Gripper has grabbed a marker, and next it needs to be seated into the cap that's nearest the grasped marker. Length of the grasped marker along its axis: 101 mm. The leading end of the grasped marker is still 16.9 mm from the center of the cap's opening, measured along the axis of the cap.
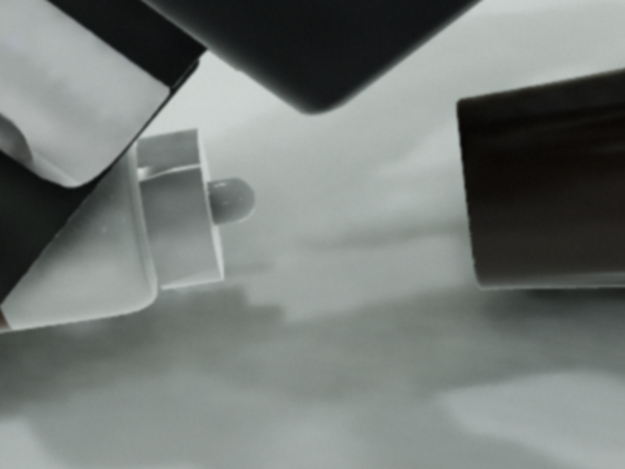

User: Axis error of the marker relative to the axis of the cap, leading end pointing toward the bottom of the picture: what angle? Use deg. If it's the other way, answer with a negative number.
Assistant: -3

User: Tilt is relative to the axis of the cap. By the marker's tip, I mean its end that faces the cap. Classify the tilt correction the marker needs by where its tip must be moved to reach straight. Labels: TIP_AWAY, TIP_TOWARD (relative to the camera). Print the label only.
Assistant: TIP_TOWARD

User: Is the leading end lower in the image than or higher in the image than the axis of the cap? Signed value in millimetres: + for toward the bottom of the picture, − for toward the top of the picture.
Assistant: -1.8

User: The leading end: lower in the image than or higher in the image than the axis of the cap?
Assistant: Higher
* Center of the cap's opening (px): [466, 194]
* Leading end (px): [256, 196]
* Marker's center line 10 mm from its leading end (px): [140, 214]
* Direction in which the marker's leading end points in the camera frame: [0.96, -0.16, -0.23]
